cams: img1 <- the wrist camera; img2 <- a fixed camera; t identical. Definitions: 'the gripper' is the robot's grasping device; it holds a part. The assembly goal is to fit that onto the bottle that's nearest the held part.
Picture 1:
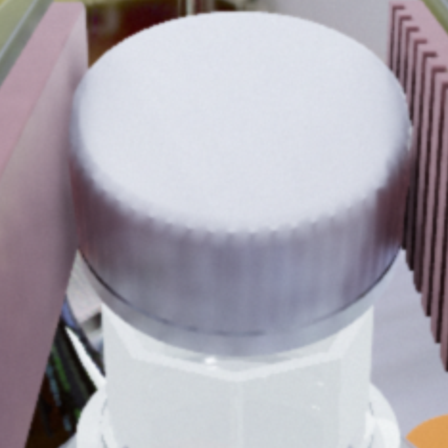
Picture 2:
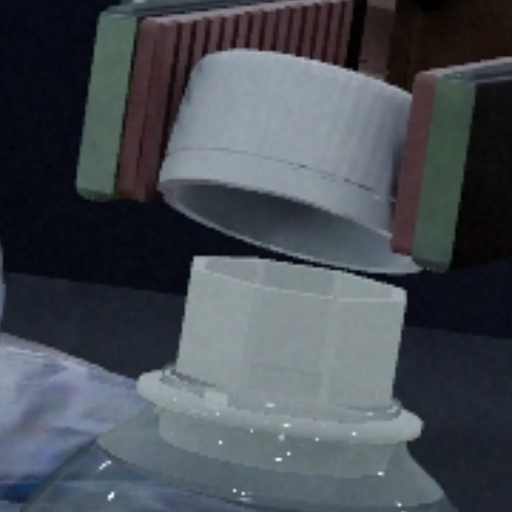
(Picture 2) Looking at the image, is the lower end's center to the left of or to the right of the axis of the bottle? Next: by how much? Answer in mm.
Left, 1.7 mm
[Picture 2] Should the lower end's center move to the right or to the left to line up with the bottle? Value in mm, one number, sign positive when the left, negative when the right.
-1.7
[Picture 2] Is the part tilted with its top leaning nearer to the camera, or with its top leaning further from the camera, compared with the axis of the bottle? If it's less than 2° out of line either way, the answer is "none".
Further
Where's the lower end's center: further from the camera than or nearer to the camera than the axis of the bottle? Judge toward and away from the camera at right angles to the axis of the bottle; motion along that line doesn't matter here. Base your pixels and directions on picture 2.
Nearer
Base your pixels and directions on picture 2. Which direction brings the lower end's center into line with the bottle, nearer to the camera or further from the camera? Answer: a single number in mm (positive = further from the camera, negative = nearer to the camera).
+3.9
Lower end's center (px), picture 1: (239, 227)
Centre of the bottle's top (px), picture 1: (237, 305)
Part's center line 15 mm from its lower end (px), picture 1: (239, 105)
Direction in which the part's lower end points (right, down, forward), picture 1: [0.00, 0.73, 0.68]
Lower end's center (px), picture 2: (291, 226)
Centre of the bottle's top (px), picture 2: (299, 279)
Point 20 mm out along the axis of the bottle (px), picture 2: (327, 97)
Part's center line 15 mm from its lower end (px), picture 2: (328, 96)
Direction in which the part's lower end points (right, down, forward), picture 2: [-0.28, 0.93, -0.25]
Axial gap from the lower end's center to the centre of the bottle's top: 6.0 mm
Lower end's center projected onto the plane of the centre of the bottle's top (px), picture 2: (282, 281)
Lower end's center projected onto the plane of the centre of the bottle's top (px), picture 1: (239, 283)
